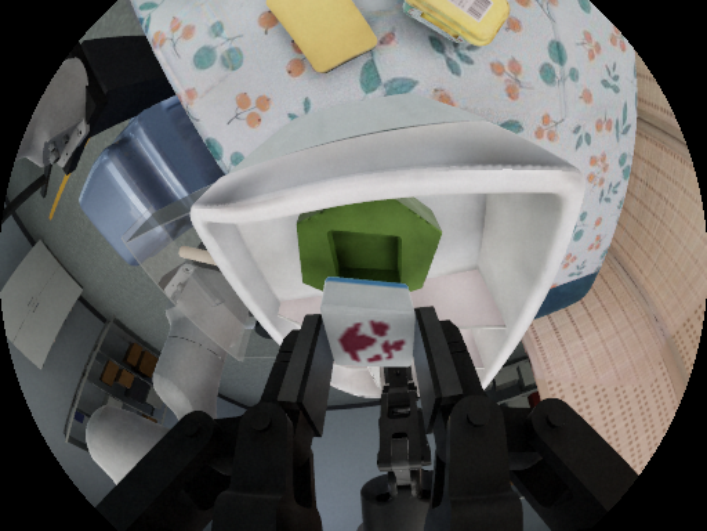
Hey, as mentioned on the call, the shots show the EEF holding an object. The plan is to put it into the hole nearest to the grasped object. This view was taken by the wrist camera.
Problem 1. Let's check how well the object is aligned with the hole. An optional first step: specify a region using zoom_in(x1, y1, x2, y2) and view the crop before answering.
zoom_in(240, 230, 450, 440)
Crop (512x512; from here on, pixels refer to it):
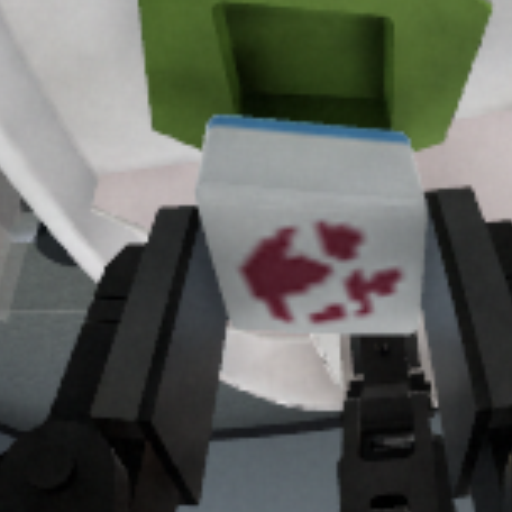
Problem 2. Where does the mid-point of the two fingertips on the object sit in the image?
(319, 276)
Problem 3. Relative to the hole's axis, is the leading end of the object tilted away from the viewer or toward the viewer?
away
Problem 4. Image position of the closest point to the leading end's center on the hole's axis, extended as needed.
(316, 179)
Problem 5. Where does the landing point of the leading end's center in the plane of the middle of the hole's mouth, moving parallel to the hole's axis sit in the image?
(310, 87)
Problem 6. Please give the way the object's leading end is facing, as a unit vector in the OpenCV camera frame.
[0.02, -0.52, 0.86]
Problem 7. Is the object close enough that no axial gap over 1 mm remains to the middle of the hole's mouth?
no
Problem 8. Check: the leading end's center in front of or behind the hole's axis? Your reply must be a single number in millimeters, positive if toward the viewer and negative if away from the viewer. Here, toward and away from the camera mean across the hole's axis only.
-3.2
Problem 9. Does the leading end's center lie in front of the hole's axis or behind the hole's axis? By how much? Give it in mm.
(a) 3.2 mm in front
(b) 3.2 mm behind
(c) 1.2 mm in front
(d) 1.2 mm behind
b
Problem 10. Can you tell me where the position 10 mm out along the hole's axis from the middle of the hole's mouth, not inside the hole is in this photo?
(312, 112)
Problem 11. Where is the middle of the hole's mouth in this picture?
(310, 75)
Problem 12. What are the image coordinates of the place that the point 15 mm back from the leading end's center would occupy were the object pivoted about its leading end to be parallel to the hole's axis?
(320, 269)
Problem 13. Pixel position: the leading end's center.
(316, 191)
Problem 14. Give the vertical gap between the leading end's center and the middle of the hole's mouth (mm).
25.2 mm
